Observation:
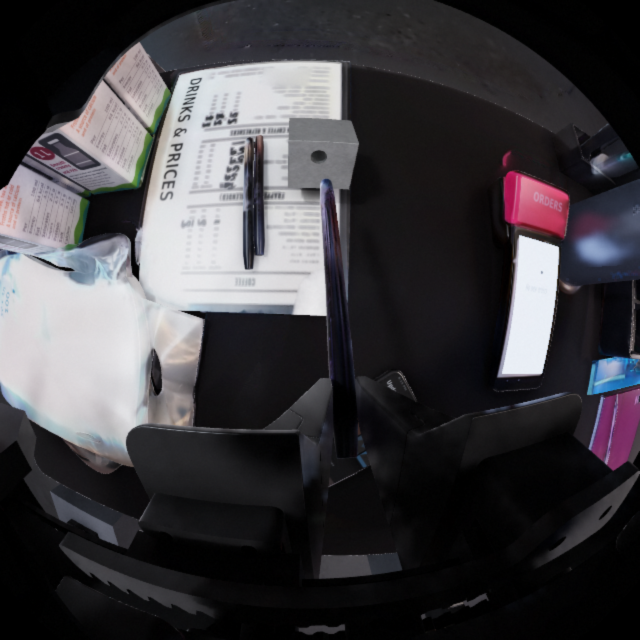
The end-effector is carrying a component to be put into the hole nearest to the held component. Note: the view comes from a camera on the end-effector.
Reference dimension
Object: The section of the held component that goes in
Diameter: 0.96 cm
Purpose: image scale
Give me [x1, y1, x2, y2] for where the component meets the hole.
[260, 130, 360, 230]
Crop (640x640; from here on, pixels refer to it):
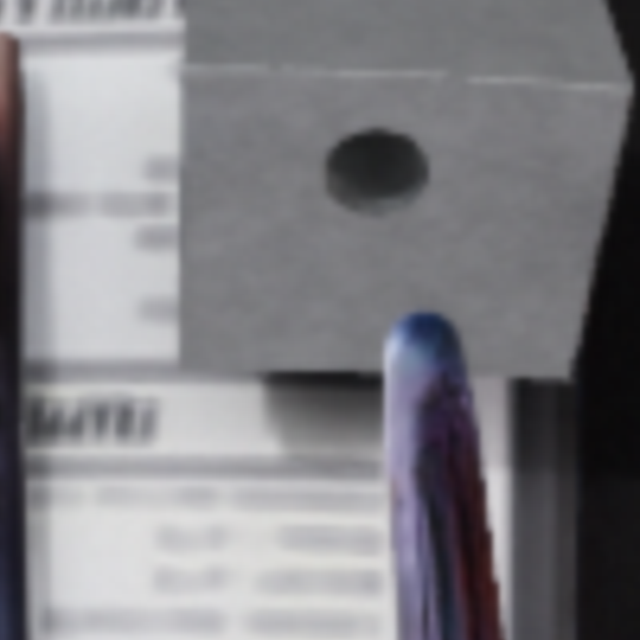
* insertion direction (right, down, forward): [-0.06, -0.91, 0.41]
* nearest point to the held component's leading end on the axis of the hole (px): x=395, y=346
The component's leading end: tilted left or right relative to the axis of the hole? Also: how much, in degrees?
right, 1°
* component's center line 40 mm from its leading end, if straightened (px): x=456, y=601
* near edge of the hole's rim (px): x=369, y=130
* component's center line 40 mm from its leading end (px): x=444, y=572
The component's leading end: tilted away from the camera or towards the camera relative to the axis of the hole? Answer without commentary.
away
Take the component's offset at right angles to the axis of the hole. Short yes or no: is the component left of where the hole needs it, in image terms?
No
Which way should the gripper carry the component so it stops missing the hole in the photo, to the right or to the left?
It should carry it to the left.
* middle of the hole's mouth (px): x=375, y=173
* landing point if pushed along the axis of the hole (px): x=399, y=166
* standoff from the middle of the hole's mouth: 35 mm
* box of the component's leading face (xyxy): [385, 308, 460, 368]
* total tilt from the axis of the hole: 6°
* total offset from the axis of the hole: 3 mm
